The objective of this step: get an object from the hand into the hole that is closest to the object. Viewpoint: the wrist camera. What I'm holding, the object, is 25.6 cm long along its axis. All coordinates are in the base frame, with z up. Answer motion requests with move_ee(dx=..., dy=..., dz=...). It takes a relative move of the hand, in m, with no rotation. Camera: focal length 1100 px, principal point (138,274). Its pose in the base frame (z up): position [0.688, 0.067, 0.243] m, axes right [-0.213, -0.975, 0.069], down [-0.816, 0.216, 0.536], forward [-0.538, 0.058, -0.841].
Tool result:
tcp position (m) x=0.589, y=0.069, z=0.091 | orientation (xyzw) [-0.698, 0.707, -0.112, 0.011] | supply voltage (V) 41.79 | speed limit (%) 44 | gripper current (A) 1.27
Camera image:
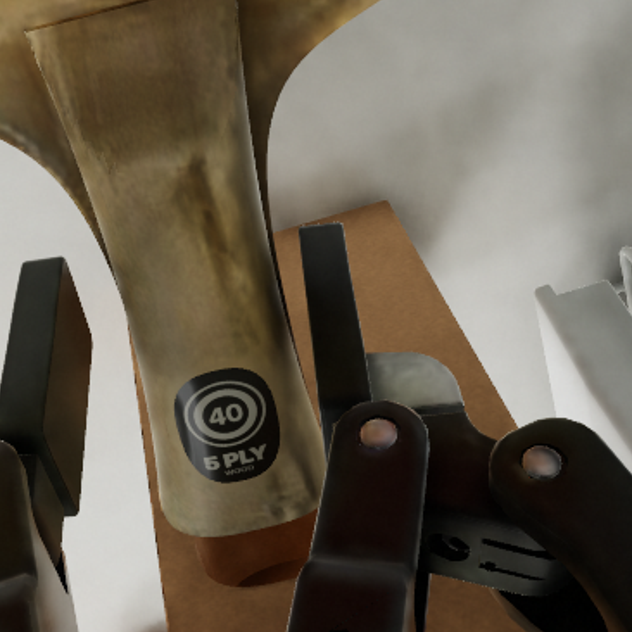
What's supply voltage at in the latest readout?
41.79 V

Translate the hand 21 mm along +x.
move_ee(dx=0.021, dy=0.000, dz=0.000)
